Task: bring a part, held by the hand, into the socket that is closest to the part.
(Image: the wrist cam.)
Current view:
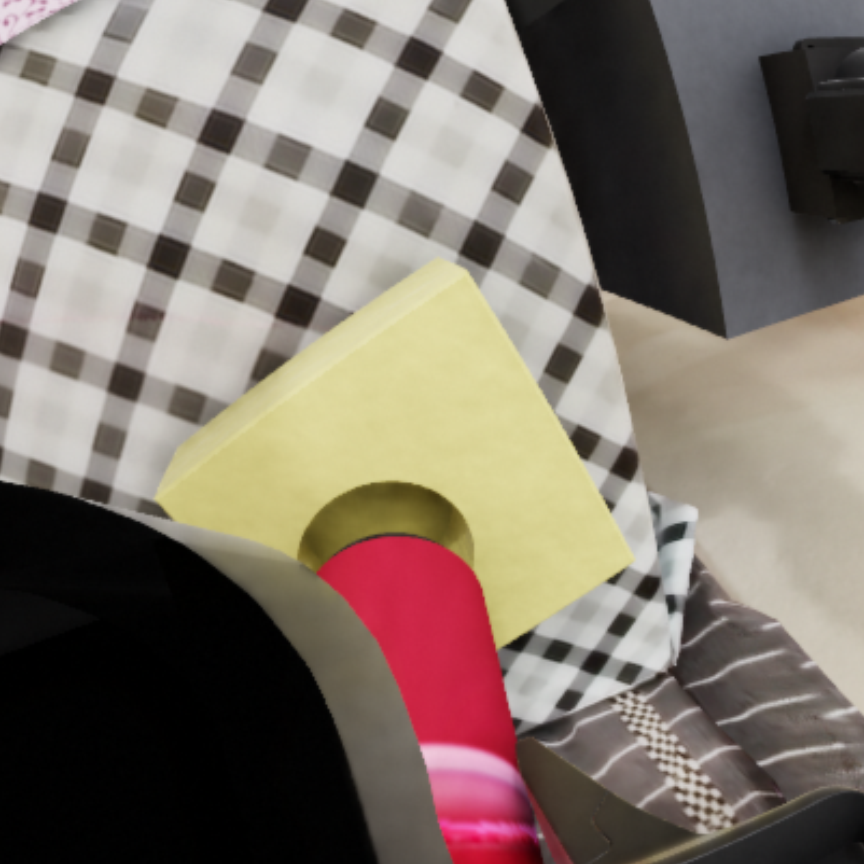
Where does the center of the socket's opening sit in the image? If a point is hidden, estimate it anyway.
(386, 562)

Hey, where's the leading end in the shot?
(391, 599)

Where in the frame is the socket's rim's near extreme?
(369, 483)

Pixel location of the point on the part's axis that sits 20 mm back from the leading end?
(397, 644)

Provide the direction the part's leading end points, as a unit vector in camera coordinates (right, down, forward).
[-0.12, -0.47, 0.87]

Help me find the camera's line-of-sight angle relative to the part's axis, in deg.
36

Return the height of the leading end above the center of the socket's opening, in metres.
0.007

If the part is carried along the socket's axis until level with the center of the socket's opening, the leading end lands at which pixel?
(388, 586)

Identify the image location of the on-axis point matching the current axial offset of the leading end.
(389, 575)

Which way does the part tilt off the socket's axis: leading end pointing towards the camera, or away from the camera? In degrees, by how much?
0 degrees

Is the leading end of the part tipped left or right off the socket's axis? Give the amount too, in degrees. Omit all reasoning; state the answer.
3 degrees right

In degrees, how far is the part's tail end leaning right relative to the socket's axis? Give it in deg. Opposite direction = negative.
-3

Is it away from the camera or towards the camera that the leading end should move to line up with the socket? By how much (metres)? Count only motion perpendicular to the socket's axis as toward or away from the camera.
0.008 m towards
